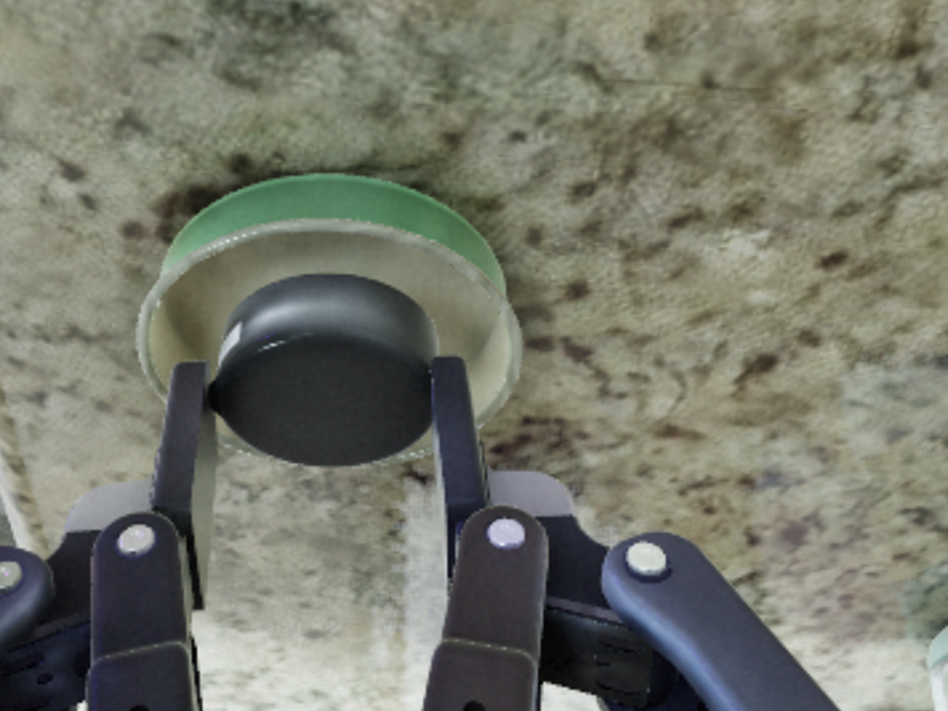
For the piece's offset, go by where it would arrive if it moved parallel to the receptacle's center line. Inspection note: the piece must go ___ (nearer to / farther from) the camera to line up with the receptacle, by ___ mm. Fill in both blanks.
Farther from, 8.1 mm

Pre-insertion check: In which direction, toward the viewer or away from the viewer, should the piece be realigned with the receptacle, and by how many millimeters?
Away from the viewer, 8.1 mm

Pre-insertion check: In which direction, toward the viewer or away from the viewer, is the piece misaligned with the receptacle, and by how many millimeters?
Toward the viewer, 8.1 mm
